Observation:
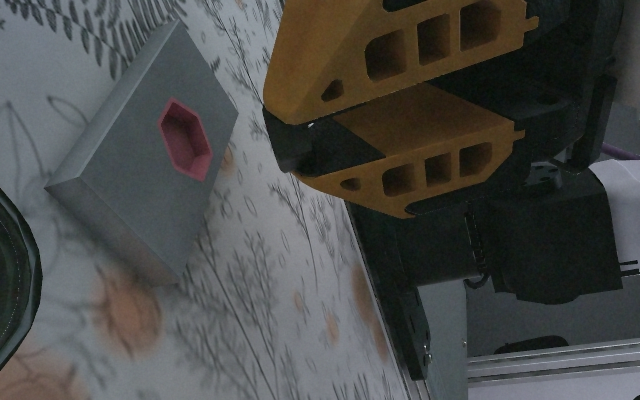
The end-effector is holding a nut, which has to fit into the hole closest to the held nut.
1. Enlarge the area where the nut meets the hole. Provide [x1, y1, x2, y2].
[20, 0, 360, 340]
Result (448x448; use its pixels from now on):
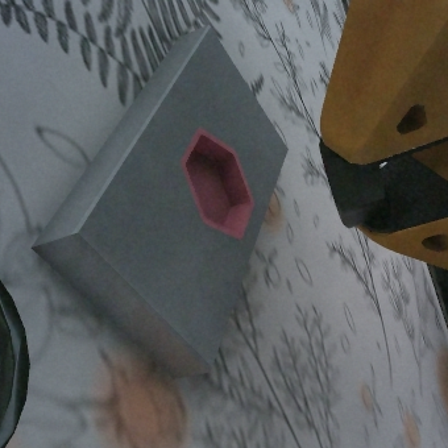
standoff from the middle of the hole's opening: 33 mm
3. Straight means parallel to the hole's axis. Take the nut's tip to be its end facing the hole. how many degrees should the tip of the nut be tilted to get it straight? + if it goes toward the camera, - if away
-21°
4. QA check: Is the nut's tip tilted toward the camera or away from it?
The tip is tilted 21° toward the camera.
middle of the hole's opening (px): [220, 184]
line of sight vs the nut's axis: 88°
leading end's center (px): [330, 184]
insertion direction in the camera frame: [-0.92, 0.23, 0.33]
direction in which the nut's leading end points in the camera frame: [-0.96, 0.28, -0.02]
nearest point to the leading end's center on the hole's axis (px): [343, 144]
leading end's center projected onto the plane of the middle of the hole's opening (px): [199, 224]
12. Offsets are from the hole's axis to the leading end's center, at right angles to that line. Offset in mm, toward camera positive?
14 mm
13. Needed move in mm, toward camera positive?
-14 mm
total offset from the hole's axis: 15 mm
